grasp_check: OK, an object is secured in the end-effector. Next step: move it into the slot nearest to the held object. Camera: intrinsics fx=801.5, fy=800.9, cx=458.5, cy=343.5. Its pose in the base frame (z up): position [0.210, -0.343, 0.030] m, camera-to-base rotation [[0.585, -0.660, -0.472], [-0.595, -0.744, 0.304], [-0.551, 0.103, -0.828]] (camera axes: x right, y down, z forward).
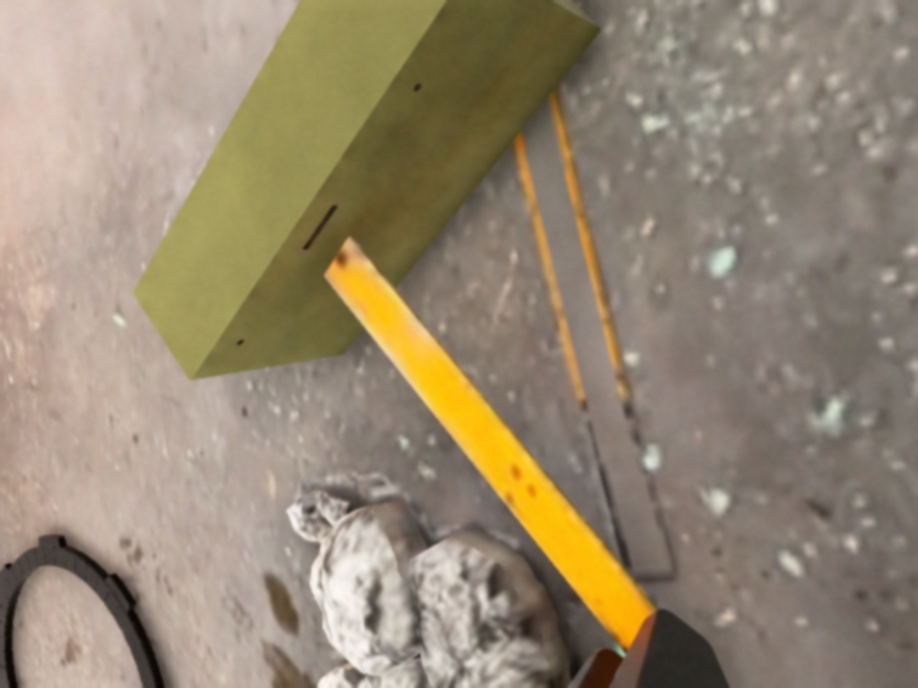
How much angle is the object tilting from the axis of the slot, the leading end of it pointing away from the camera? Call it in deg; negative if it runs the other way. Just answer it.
-1
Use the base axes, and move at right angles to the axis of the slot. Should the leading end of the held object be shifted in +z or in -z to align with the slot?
+z
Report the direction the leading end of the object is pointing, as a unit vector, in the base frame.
[-0.01, 1.00, 0.04]
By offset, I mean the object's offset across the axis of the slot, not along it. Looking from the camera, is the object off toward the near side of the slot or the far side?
Far side
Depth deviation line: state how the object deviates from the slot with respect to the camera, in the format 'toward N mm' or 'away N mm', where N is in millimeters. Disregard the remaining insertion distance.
away 5 mm
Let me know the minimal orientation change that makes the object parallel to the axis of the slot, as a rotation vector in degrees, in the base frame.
[-2, 0, -1]
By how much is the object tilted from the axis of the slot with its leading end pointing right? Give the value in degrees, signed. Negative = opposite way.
-2
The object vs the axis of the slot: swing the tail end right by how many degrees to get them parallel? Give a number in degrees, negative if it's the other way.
-2
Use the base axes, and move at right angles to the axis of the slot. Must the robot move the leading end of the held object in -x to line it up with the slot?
No
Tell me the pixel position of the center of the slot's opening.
(319, 227)
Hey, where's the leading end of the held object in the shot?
(337, 255)
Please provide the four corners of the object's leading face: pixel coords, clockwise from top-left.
(348, 235), (351, 235), (325, 274), (322, 275)
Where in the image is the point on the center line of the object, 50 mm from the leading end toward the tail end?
(490, 442)
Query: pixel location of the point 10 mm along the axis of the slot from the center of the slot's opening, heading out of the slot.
(347, 263)
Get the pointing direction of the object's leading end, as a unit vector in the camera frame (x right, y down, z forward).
[-0.62, -0.73, 0.28]
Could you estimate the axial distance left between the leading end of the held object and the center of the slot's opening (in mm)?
5 mm
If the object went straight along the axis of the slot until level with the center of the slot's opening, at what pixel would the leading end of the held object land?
(324, 239)
